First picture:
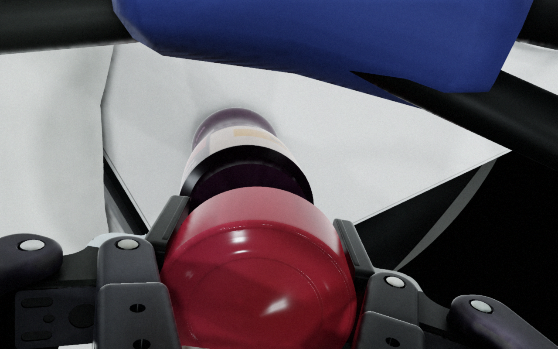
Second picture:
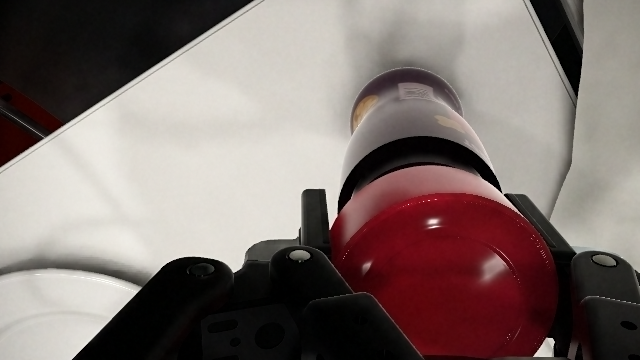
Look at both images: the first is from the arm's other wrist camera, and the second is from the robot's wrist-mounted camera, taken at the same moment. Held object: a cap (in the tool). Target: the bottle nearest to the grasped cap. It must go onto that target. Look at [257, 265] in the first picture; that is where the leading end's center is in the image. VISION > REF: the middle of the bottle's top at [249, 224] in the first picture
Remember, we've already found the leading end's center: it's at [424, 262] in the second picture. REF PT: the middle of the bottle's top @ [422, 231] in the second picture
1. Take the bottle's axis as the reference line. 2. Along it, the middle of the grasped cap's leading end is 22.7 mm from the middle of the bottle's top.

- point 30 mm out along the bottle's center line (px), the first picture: [257, 267]
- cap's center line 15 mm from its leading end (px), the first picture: [256, 297]
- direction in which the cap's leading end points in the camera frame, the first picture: [-0.02, -0.35, 0.93]
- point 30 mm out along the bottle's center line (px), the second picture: [431, 289]
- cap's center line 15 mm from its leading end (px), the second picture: [436, 291]
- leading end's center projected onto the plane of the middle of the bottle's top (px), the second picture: [418, 221]
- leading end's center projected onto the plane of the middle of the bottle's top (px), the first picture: [251, 233]
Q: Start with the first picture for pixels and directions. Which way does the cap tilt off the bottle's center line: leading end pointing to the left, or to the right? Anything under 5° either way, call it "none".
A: right
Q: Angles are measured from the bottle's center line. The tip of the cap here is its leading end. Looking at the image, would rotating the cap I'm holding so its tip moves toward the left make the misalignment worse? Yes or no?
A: No
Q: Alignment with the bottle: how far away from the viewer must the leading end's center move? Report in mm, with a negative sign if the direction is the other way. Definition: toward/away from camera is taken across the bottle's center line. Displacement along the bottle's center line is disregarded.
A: -3
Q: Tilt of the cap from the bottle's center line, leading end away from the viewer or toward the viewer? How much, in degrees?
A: toward, 3°
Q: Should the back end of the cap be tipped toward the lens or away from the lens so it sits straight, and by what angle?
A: Toward the lens, 3°
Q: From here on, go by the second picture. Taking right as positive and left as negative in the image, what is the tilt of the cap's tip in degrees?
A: -7°
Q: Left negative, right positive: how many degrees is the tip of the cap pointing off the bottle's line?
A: -7°
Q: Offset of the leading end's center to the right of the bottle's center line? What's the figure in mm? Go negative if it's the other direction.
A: -1
